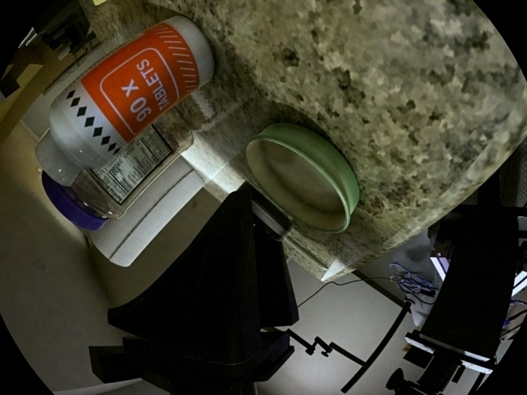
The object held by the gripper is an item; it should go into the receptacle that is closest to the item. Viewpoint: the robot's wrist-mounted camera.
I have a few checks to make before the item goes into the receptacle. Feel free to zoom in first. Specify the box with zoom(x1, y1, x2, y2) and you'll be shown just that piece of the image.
zoom(180, 70, 410, 300)
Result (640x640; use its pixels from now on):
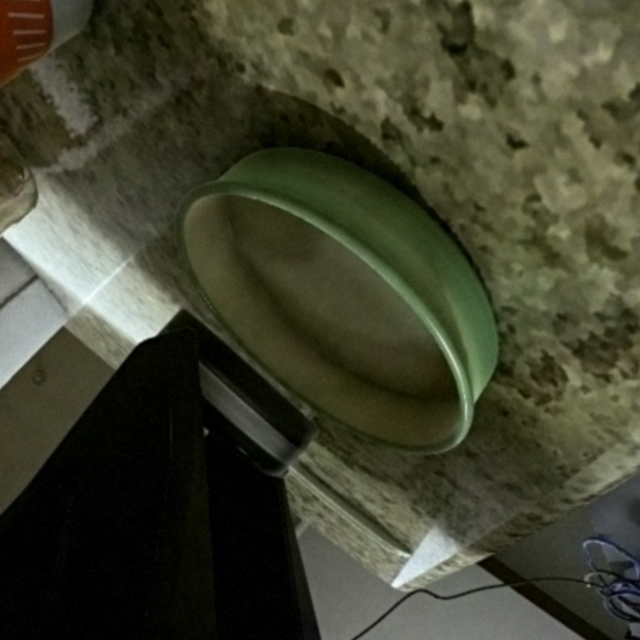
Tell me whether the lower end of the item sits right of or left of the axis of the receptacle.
Left
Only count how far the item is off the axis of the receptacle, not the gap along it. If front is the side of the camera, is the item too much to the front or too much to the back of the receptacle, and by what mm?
Too much to the back, 12.6 mm.
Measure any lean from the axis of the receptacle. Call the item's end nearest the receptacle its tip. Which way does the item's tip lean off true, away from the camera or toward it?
Toward
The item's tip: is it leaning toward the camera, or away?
toward
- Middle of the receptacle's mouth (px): [306, 337]
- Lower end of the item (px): [251, 369]
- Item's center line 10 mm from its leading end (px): [220, 403]
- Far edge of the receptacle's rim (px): [270, 374]
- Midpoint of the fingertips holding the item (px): [212, 377]
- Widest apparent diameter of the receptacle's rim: 348 px
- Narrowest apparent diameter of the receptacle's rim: 145 px
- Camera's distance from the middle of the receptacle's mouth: 11.1 cm
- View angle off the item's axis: 89°
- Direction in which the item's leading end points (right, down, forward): [0.67, -0.74, 0.01]
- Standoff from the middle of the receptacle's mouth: 8.9 mm
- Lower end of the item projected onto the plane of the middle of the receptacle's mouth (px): [277, 340]
